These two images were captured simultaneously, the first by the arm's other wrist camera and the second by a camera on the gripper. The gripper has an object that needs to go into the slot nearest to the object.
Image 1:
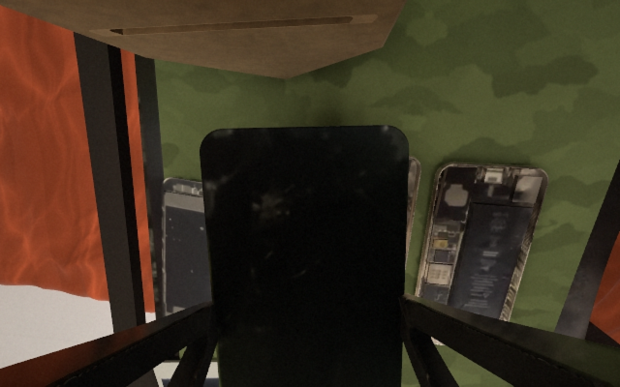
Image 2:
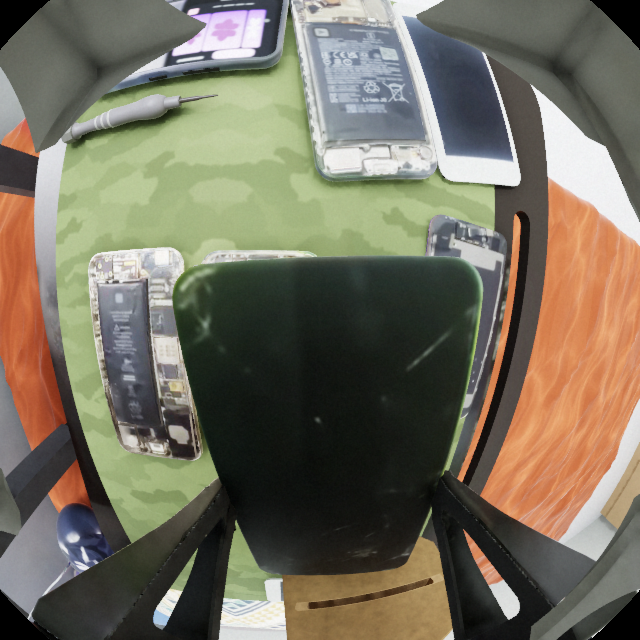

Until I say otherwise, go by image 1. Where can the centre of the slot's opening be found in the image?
(226, 26)
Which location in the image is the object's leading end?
(304, 126)
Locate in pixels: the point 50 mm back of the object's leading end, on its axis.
(307, 261)
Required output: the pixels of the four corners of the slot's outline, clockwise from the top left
(107, 29), (352, 16), (351, 23), (120, 35)
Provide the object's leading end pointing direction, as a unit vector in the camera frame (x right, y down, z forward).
[-0.02, -0.99, -0.15]
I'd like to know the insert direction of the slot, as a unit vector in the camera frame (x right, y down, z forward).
[-0.01, -0.97, -0.25]
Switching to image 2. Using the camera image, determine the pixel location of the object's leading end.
(333, 573)
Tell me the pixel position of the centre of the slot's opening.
(373, 596)
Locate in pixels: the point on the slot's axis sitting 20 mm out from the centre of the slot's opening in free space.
(377, 583)
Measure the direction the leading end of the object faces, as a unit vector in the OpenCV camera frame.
[0.03, 0.95, 0.31]
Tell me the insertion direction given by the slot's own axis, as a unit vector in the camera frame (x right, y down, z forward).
[0.02, 0.98, 0.21]
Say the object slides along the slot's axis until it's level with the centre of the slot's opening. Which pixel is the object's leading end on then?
(332, 593)
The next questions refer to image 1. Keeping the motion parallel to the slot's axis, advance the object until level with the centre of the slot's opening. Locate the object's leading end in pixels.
(302, 31)
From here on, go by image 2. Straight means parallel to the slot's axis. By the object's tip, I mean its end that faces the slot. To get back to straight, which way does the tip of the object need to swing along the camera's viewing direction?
Toward the camera
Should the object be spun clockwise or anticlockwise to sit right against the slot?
anticlockwise
